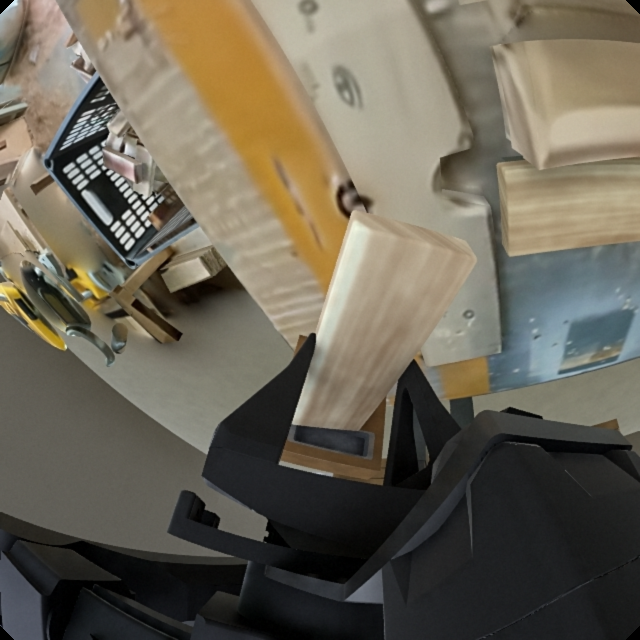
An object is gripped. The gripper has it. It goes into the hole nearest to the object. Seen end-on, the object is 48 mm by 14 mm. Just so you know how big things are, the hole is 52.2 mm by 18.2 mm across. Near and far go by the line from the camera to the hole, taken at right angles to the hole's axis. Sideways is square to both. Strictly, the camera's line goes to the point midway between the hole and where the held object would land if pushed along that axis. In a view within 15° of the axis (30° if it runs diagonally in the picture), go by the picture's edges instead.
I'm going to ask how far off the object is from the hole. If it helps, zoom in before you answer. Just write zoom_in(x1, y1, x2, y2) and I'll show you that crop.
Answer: zoom_in(130, 230, 490, 590)
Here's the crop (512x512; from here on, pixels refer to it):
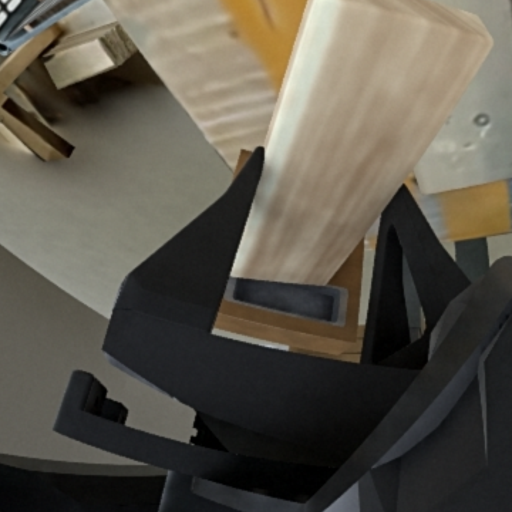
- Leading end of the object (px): (278, 269)
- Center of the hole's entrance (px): (288, 295)
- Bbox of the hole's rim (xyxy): [231, 265, 341, 323]
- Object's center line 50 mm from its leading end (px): (306, 217)
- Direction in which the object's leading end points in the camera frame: [-0.21, 0.68, 0.71]
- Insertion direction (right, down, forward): [-0.21, 0.65, 0.73]
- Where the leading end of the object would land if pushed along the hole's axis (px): (277, 270)

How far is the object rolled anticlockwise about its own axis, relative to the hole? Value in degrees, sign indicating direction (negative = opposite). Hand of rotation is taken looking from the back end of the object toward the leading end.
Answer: 9

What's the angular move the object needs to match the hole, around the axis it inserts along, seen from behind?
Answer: 9 degrees clockwise

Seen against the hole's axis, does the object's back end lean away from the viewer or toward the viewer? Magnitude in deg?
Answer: Away, 1°

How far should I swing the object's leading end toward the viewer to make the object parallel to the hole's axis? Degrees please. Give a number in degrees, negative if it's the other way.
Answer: -1

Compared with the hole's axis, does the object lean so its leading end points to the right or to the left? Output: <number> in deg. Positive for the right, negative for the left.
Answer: 1

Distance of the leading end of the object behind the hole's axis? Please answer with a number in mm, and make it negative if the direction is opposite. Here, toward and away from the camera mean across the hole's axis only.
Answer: 7.9

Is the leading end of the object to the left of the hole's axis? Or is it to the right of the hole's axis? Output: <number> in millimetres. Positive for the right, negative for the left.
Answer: -11.0

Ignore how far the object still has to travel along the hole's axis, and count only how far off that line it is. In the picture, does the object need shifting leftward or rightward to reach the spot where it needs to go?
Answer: It needs shifting rightward.

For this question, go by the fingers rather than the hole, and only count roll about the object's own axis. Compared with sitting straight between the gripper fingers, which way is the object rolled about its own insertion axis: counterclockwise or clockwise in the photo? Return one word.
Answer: counterclockwise

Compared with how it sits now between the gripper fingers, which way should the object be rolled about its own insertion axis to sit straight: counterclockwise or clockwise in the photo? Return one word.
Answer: clockwise
